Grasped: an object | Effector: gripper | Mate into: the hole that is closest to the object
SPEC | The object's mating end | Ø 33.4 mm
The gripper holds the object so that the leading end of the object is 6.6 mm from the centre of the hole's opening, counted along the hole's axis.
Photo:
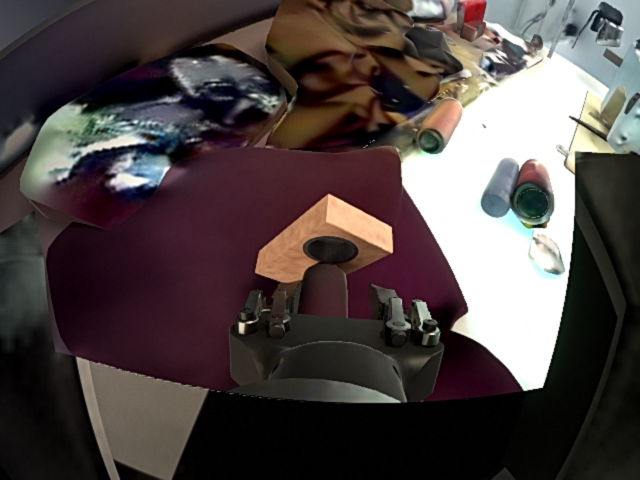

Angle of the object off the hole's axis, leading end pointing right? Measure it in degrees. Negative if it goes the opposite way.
0

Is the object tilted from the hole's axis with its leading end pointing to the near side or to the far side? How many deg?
13° to the far side

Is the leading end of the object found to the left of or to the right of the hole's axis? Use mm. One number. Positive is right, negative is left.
-2.5

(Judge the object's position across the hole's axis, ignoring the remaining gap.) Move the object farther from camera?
No

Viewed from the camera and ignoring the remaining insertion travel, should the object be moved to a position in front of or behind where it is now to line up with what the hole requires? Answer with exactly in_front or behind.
in_front
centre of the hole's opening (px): (330, 250)
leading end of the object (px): (325, 268)
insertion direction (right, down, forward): [0.08, -0.85, 0.51]
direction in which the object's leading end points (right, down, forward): [0.08, -0.72, 0.69]
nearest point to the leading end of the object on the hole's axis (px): (329, 258)
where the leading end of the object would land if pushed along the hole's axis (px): (326, 260)
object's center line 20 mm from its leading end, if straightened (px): (323, 292)
